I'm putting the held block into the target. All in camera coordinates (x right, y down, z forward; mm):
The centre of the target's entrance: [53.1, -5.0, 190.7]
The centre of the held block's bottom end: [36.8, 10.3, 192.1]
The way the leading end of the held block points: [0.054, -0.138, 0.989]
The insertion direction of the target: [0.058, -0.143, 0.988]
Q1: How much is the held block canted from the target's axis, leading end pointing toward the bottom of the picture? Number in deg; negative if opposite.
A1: 0.3
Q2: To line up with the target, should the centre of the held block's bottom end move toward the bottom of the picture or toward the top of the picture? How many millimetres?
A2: Up, 15 mm
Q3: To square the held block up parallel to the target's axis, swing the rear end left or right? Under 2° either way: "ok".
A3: ok
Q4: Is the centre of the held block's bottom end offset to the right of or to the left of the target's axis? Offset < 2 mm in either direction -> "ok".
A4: Left
